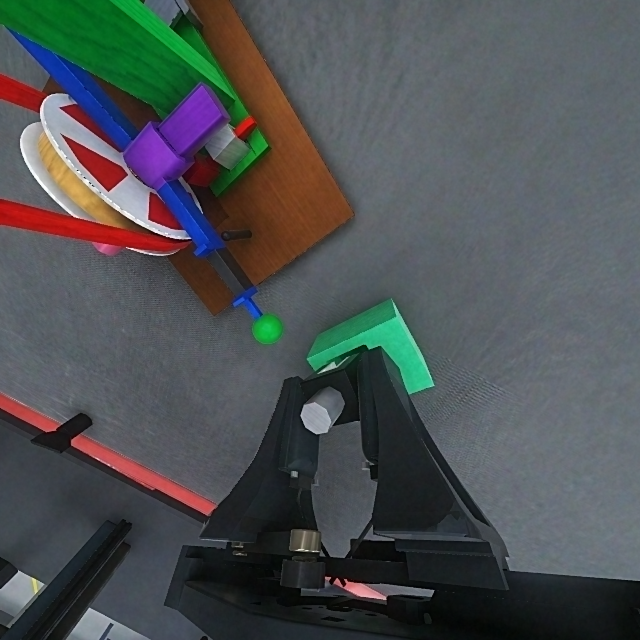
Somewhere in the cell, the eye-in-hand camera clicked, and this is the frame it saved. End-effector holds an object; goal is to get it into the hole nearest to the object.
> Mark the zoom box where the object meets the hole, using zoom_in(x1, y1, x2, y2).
zoom_in(280, 300, 440, 460)
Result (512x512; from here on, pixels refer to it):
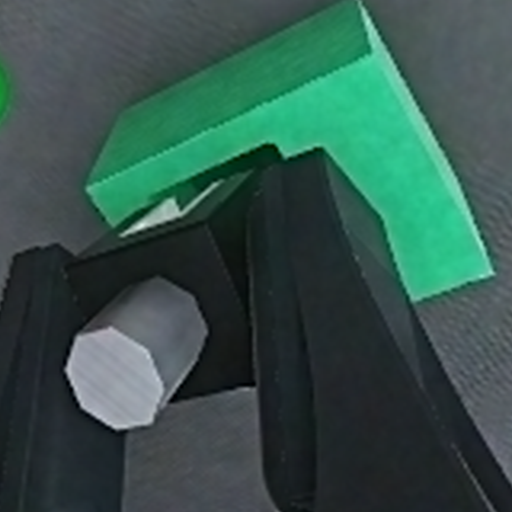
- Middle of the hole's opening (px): [240, 223]
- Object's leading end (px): [223, 251]
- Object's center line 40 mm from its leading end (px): [134, 354]
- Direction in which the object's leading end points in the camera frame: [0.43, -0.15, 0.89]
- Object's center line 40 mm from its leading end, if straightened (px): [201, 416]
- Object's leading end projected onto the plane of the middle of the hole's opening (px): [227, 224]
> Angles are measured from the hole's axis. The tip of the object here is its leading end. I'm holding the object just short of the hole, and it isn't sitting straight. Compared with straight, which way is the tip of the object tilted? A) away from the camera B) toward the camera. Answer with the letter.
A
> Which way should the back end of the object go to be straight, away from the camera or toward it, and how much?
Away from the camera, 10 degrees.
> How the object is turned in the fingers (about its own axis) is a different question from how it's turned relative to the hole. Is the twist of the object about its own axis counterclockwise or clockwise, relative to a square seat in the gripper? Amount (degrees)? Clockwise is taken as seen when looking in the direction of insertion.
0°
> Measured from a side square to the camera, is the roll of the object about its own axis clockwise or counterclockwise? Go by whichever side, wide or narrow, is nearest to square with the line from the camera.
Clockwise
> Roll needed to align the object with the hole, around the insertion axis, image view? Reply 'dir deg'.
ccw 2
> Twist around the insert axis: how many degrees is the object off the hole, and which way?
2°, clockwise
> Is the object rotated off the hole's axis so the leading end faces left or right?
Right
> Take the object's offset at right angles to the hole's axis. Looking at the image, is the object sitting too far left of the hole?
Yes
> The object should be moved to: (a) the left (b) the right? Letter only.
b
